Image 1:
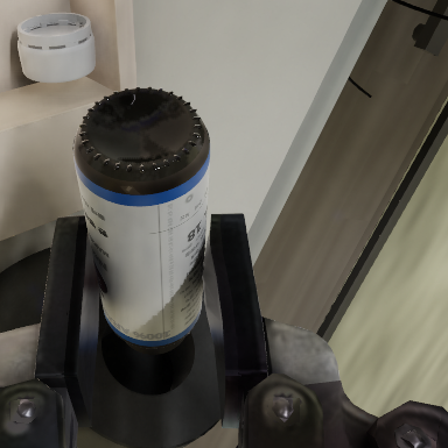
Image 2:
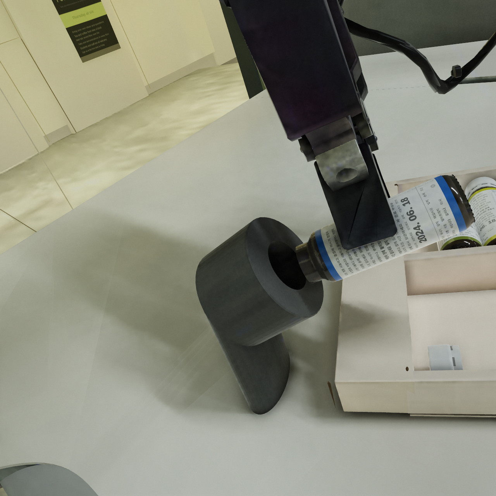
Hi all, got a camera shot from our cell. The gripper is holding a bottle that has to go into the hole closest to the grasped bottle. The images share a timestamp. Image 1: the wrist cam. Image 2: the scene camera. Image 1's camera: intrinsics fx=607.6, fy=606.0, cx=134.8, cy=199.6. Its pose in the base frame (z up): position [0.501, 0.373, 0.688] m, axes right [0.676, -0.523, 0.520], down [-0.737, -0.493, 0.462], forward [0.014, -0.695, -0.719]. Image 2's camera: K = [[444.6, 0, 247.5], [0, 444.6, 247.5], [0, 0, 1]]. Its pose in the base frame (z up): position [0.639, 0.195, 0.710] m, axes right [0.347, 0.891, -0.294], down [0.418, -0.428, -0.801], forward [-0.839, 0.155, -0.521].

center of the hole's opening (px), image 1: x=148, y=346
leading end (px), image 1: x=153, y=321
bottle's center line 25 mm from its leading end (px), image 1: x=150, y=269
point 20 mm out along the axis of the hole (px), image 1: x=167, y=320
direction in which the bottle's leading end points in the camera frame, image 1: [0.06, 0.63, 0.77]
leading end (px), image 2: x=304, y=264
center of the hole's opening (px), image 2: x=287, y=264
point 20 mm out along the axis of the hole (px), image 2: x=321, y=243
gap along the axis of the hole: 7.5 mm
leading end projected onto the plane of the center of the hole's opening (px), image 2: x=292, y=272
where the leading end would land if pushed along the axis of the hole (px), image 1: x=147, y=331
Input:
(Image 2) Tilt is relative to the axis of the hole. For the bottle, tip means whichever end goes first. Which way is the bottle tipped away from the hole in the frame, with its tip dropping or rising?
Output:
rising
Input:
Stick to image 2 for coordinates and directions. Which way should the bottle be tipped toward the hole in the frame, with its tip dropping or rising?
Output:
dropping
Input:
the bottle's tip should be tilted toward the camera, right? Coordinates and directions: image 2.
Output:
no
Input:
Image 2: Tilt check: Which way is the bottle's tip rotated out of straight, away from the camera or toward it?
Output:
The tip is rotated 15° toward the camera.
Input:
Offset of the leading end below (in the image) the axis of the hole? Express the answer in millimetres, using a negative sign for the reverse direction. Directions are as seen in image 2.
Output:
4.1
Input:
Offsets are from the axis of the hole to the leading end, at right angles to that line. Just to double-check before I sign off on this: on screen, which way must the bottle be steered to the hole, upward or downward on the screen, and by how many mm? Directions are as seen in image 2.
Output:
Upward, 4.1 mm
